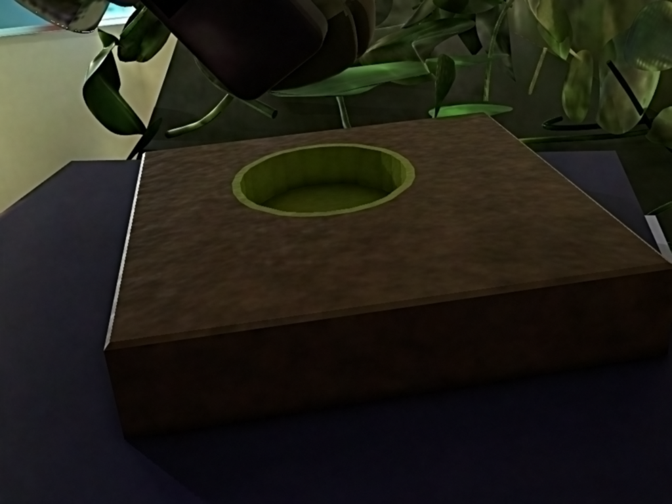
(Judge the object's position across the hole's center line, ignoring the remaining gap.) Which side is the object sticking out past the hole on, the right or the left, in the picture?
left

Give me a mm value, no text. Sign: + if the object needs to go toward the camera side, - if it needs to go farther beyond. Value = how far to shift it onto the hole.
3.5

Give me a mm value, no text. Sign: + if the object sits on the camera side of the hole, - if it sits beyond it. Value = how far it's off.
-3.5

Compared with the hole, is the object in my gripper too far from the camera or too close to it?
It's too far from the camera.

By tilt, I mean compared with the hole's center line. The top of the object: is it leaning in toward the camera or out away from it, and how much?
In toward the camera, 13 degrees

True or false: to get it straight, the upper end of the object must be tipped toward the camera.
False

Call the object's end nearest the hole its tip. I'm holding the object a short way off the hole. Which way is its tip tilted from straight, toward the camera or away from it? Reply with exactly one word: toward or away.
away

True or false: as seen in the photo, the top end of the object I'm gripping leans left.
True
